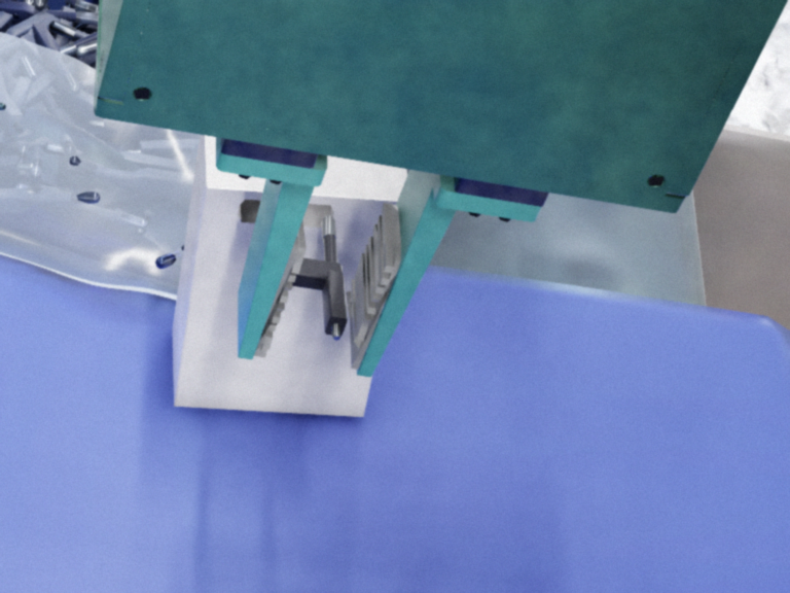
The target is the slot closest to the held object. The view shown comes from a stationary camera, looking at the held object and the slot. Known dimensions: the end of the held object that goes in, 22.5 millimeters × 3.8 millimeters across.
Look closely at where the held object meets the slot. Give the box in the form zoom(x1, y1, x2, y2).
zoom(160, 150, 370, 360)
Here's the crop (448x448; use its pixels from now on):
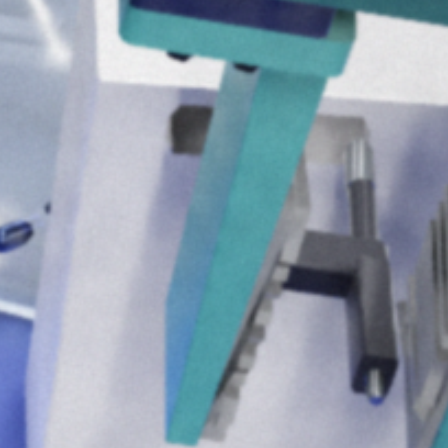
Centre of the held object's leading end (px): x=290, y=134
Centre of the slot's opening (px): x=267, y=135
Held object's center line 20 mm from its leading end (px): x=296, y=235
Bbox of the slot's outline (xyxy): [164, 105, 370, 165]
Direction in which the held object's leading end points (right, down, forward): [-0.07, -0.69, 0.72]
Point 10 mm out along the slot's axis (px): x=271, y=185
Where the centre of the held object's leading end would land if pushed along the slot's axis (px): x=289, y=120
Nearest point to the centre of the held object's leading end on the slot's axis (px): x=268, y=149
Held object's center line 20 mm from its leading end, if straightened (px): x=297, y=234
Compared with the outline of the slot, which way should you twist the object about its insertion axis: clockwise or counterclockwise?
Twist it counterclockwise.
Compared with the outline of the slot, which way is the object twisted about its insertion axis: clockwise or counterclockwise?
It's twisted clockwise.
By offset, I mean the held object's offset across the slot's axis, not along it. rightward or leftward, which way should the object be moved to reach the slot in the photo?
leftward
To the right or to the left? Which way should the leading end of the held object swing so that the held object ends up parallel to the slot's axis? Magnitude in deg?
0°
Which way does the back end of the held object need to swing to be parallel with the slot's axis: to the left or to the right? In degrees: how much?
0°
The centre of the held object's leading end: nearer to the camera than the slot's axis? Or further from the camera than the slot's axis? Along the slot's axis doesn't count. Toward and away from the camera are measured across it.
Nearer
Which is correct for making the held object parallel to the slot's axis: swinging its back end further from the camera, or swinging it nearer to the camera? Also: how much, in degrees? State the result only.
0°
